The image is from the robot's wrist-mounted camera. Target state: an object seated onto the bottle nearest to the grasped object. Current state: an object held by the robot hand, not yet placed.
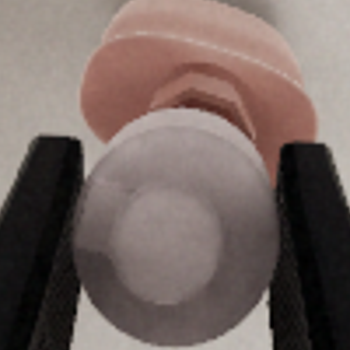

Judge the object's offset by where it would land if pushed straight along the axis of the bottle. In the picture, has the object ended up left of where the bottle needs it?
Yes

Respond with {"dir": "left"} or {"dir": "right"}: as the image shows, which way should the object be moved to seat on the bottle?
{"dir": "right"}

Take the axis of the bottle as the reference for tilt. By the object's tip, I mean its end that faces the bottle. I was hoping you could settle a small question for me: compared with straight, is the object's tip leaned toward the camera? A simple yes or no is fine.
No
